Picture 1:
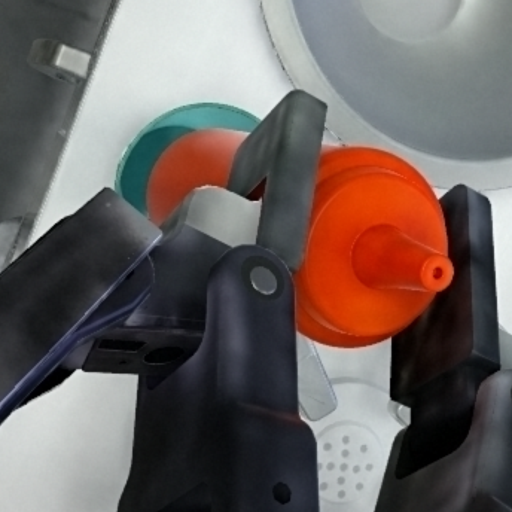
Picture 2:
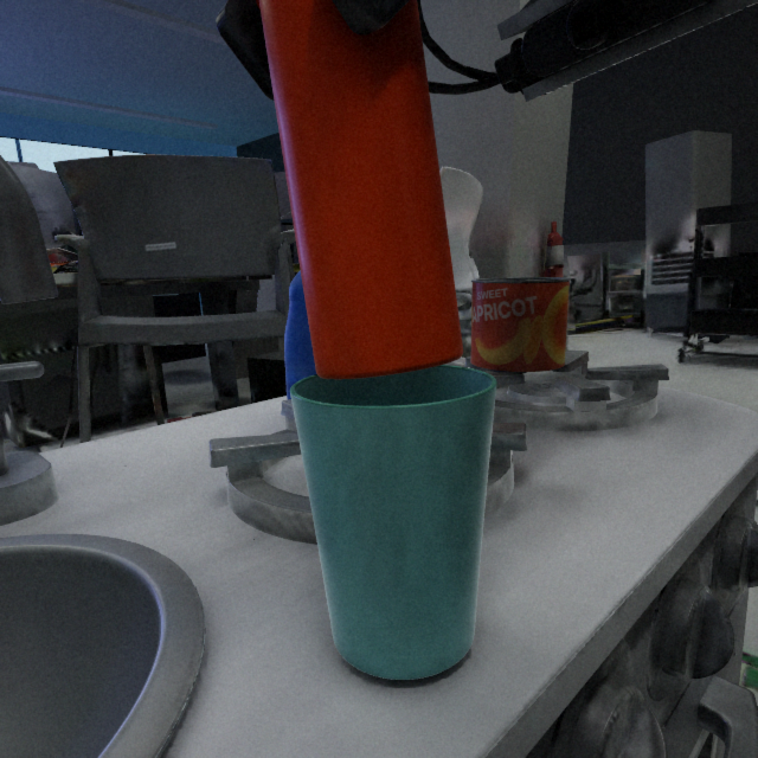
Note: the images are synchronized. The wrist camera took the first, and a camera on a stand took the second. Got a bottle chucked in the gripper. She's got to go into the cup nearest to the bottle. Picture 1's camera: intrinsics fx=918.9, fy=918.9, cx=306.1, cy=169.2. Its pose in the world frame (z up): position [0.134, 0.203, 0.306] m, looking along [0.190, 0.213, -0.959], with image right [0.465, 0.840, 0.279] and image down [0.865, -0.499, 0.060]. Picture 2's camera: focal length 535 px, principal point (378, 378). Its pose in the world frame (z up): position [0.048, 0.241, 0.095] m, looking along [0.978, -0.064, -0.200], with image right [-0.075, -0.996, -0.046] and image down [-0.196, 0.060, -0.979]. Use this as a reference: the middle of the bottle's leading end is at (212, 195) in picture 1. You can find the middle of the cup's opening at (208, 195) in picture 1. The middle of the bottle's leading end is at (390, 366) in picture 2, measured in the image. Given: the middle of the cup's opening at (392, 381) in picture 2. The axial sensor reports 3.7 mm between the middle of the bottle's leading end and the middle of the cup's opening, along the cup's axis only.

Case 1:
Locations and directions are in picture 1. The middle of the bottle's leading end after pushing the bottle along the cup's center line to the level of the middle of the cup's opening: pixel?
(209, 194)

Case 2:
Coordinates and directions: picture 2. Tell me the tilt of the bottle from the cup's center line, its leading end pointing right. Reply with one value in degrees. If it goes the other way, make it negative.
6

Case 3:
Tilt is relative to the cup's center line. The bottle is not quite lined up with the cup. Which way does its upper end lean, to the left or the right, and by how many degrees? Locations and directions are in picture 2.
To the left, 6°

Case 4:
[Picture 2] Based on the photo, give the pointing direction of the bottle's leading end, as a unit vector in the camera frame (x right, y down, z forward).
[0.14, 0.98, 0.13]

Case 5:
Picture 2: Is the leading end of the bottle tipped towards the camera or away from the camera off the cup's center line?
towards

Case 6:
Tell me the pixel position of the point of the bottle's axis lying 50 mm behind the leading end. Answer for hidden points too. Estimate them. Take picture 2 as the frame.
(358, 148)

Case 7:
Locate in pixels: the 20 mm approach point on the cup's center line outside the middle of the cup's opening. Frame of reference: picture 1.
(223, 203)

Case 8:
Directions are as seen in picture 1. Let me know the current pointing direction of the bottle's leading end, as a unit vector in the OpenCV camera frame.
[-0.39, -0.08, 0.92]

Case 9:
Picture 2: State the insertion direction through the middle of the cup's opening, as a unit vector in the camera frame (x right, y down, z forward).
[0.05, 0.98, 0.20]

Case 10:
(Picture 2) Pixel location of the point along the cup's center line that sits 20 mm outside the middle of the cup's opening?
(389, 297)

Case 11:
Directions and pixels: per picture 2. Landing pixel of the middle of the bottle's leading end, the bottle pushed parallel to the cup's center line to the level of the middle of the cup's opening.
(390, 381)

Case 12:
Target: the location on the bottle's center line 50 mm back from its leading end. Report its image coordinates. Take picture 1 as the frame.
(283, 221)

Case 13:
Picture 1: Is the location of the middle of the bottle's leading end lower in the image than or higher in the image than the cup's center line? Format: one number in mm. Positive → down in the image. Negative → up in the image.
-0.4

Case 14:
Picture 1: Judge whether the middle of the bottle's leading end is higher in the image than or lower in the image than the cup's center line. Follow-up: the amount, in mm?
higher, 0.4 mm
